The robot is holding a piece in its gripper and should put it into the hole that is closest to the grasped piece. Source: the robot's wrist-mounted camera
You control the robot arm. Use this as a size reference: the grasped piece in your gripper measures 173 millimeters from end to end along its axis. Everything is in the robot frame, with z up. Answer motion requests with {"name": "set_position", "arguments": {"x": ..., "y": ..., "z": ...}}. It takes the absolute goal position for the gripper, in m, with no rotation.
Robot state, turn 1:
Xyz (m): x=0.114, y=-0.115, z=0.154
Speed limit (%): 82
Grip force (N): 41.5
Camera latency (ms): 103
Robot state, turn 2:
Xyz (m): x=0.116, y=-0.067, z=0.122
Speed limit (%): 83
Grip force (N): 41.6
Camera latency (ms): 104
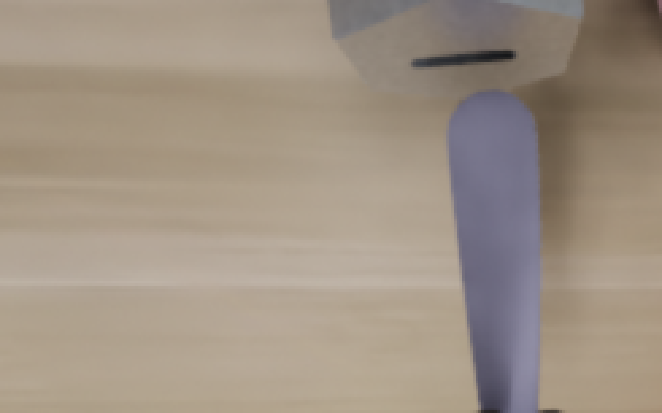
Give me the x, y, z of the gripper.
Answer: x=0.116, y=-0.067, z=0.122

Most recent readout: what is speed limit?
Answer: 83%

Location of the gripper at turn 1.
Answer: x=0.114, y=-0.115, z=0.154
